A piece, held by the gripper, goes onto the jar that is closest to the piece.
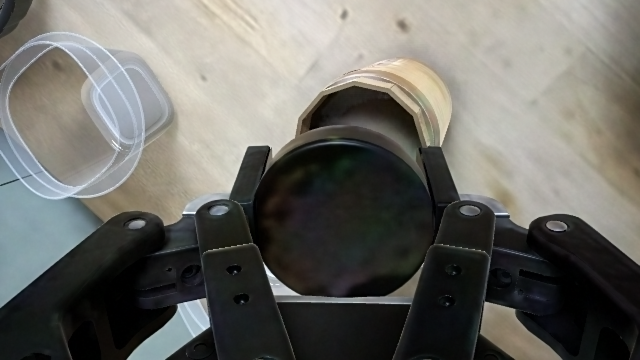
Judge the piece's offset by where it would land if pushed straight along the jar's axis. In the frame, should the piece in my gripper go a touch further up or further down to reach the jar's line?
up

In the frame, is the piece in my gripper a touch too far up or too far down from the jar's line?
down

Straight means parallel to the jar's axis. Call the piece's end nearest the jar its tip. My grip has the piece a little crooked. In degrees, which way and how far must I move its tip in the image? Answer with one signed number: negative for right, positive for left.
-11°

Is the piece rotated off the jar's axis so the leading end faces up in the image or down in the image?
Up

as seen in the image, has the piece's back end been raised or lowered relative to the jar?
it's been lowered.
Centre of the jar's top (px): x=358, y=149
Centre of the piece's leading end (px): x=343, y=205
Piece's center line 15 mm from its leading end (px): x=341, y=229
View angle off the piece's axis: 25 degrees
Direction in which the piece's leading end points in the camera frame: [0.07, -0.38, 0.92]
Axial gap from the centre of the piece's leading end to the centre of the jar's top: 0.0205 m
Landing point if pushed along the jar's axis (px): x=357, y=185
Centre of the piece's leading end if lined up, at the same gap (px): x=344, y=164
